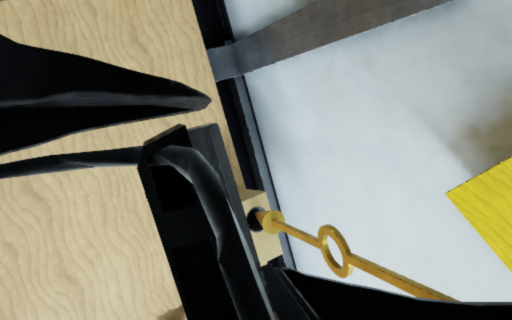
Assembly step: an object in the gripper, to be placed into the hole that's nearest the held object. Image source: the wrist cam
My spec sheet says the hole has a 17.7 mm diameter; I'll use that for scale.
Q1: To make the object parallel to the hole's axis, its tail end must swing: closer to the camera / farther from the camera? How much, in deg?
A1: 8° farther

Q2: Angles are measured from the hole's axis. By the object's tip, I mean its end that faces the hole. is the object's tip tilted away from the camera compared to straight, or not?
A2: yes
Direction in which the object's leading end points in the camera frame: [-0.35, -0.05, 0.93]
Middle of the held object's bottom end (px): [255, 213]
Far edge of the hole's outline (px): [266, 221]
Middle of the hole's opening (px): [257, 219]

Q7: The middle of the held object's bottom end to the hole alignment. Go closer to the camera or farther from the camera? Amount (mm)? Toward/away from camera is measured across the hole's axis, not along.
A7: 3.4 mm farther

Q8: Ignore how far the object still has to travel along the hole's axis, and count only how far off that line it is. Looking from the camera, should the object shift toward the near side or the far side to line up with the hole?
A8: Far side

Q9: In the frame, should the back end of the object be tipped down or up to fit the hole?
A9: up

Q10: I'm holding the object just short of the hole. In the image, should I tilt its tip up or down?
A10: Down
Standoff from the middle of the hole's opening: 2.4 mm
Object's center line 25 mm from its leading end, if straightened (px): [273, 217]
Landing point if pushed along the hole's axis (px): [254, 213]
